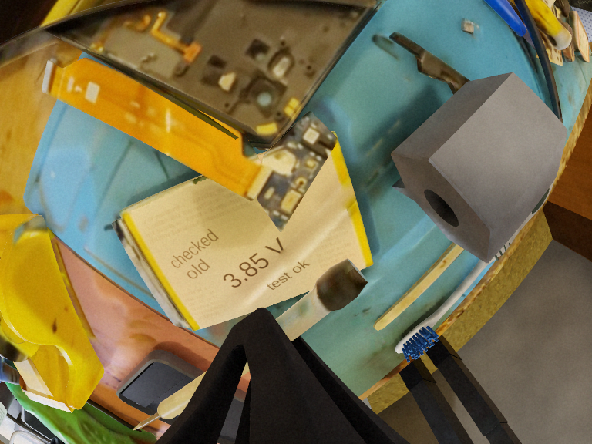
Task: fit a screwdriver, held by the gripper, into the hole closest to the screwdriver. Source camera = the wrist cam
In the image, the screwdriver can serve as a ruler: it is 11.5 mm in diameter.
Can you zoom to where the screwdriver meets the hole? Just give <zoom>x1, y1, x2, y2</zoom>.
<zoom>210, 130, 480, 400</zoom>
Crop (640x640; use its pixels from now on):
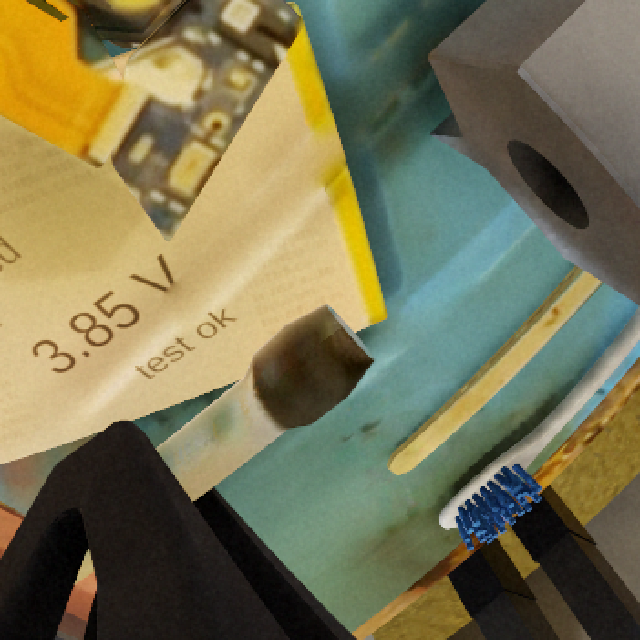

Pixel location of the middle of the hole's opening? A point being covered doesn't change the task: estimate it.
(547, 184)

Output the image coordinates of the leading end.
(350, 331)

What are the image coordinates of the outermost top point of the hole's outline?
(507, 142)

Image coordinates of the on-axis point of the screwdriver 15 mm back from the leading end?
(256, 411)

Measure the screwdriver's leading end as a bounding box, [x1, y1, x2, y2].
[324, 301, 376, 362]

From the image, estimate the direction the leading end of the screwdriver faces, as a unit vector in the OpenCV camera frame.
[0.73, -0.67, -0.12]

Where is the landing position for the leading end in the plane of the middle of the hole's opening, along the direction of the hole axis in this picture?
(540, 155)

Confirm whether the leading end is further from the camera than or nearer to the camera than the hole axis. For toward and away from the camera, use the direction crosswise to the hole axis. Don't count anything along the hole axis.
nearer

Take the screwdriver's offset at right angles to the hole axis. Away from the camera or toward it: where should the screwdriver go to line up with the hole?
Away from it

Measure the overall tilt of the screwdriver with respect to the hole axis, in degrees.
1 degree
